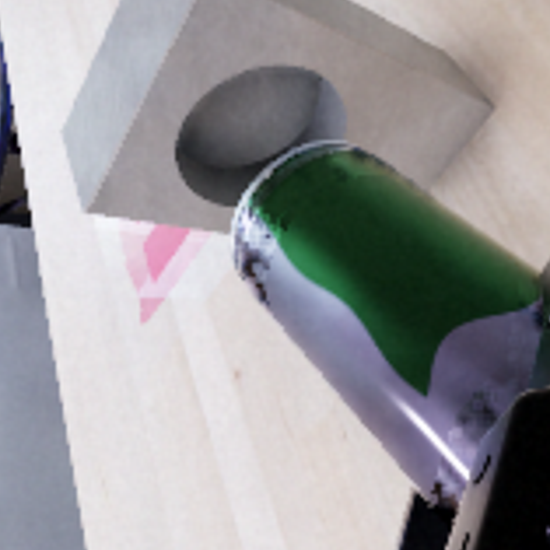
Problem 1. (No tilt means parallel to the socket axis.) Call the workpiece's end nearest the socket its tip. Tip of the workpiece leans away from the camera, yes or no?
Yes
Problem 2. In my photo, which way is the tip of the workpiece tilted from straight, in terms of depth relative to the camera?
Away from the camera
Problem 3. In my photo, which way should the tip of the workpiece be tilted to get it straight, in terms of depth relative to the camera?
Toward the camera
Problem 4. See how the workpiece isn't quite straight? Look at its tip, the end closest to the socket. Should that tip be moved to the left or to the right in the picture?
Right
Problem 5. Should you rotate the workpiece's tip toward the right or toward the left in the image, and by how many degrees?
Toward the right, 13°
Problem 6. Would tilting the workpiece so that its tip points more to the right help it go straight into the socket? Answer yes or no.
yes
